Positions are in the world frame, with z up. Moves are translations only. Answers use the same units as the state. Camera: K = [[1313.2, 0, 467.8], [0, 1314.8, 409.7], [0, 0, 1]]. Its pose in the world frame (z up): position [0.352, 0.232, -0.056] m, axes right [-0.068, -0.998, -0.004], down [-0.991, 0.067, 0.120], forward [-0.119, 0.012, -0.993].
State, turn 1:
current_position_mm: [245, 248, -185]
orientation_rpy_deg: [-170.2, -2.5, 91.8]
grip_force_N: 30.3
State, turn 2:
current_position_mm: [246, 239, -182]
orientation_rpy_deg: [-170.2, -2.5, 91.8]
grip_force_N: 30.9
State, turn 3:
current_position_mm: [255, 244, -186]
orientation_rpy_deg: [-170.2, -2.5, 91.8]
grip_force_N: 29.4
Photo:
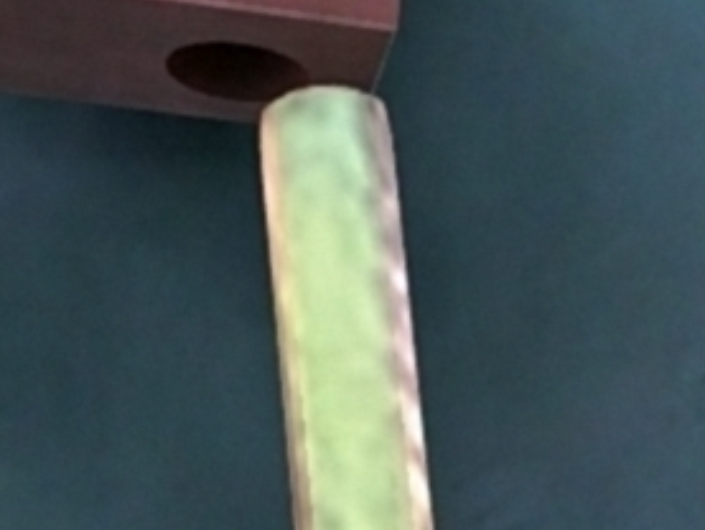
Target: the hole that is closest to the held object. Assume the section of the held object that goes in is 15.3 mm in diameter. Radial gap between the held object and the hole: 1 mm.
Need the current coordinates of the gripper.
[255, 244, -186]
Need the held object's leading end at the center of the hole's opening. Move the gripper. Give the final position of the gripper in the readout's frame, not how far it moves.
[259, 254, -188]
